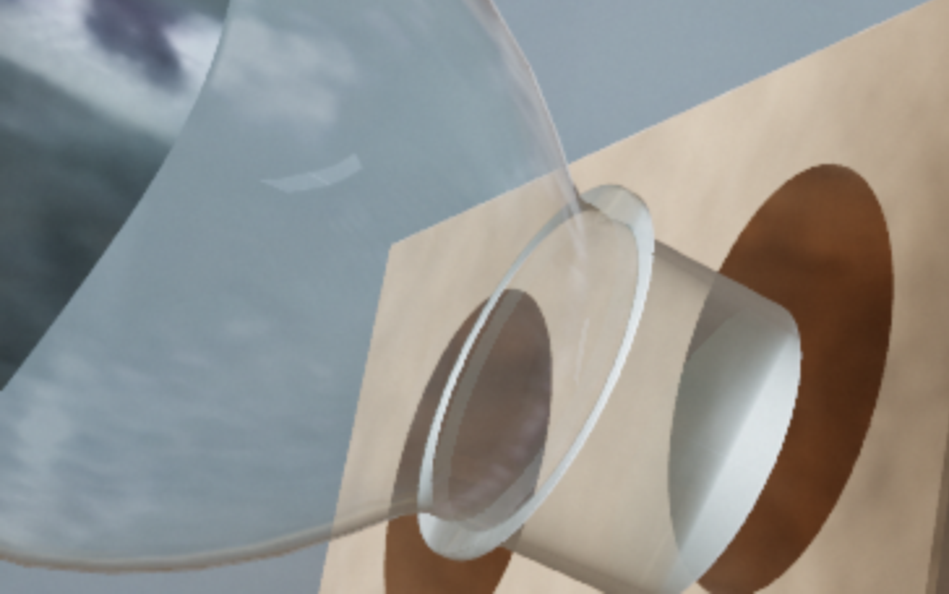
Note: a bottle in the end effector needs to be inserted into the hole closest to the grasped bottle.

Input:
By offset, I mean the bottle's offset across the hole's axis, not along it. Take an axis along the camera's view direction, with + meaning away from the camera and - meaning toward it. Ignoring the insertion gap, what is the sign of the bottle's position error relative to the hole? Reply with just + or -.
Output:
-
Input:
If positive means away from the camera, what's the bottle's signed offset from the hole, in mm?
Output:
-1.4 mm
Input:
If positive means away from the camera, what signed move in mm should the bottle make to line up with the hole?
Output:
+1.4 mm
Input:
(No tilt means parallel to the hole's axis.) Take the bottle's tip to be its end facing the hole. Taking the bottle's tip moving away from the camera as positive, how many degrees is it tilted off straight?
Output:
-2.0°
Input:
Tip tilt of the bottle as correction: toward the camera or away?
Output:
As correction, the tip should be tilted 2.0° away from the camera.
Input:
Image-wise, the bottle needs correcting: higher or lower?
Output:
Higher
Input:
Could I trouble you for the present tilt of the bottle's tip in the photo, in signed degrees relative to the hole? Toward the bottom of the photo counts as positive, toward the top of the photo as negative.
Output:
+10.2°
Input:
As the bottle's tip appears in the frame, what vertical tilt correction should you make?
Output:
Tip tilted up
